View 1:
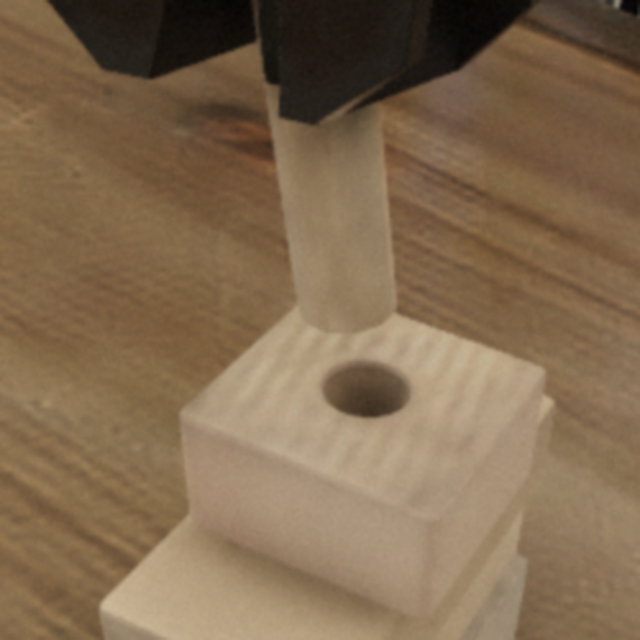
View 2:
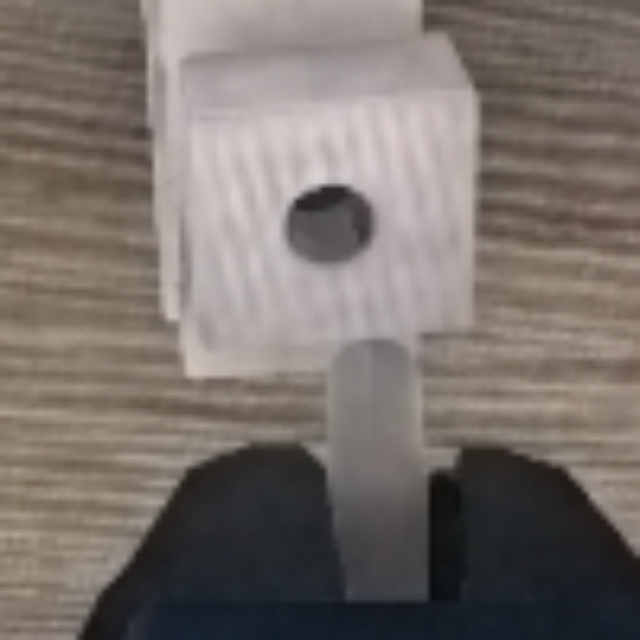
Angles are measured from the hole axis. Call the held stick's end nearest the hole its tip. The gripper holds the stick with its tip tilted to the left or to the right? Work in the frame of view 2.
The tip is tilted to the right.
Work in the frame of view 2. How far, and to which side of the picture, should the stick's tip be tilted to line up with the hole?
7.1° to the left
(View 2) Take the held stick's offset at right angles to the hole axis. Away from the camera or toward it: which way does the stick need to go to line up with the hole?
toward
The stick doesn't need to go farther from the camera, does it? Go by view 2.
No, it doesn't.
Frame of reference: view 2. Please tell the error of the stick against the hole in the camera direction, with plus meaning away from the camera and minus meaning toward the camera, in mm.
+9 mm
